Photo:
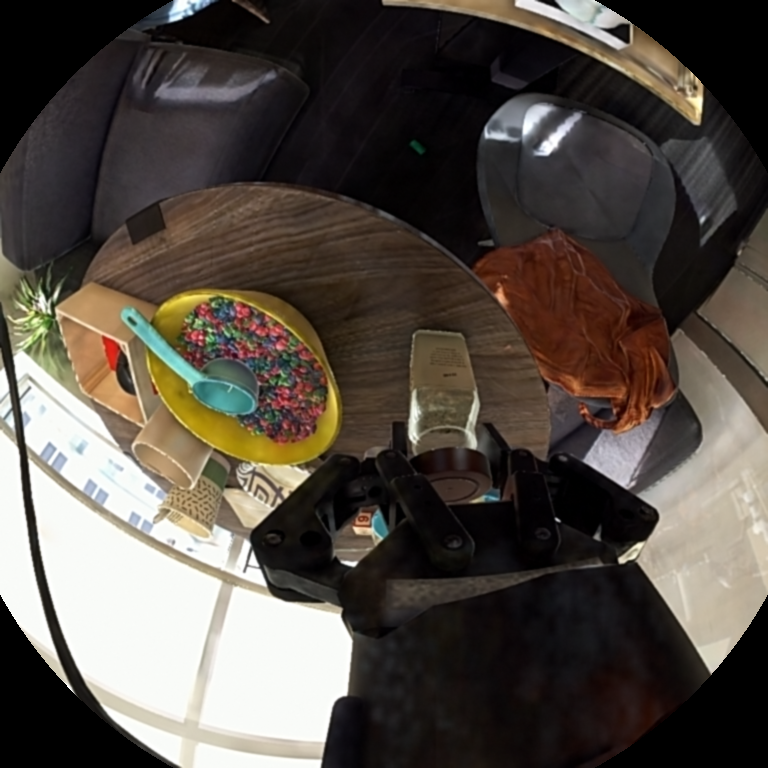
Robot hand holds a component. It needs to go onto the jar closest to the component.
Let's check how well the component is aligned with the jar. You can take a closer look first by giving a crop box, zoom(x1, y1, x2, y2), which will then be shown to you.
zoom(350, 350, 500, 500)
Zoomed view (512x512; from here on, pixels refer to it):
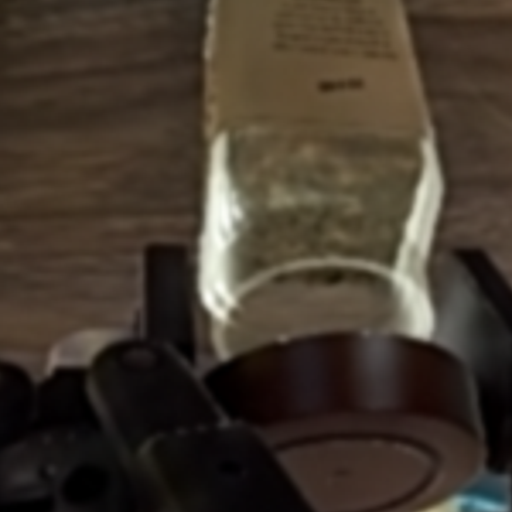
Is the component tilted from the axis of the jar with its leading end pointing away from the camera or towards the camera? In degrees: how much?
Towards, 6 degrees
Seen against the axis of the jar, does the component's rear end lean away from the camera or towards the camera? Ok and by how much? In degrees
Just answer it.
Away, 6 degrees
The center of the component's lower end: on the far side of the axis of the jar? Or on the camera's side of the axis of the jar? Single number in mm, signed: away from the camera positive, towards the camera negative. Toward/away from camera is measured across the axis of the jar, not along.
-10.2
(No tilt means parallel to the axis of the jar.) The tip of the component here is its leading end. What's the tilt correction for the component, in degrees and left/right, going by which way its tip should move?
2° right
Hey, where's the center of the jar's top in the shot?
(323, 332)
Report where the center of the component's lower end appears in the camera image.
(329, 407)
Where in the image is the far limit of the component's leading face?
(331, 467)
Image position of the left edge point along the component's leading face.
(184, 419)
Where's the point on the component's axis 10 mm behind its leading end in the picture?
(334, 466)
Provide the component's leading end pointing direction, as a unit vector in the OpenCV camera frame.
[0.04, -0.71, 0.70]
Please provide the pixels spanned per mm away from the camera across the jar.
3.6
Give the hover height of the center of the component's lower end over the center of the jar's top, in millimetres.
22.6 mm
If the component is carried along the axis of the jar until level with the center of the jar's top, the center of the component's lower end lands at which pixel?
(322, 294)
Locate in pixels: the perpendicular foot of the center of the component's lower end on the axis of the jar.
(329, 443)
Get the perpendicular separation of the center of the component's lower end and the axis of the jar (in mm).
10.2 mm
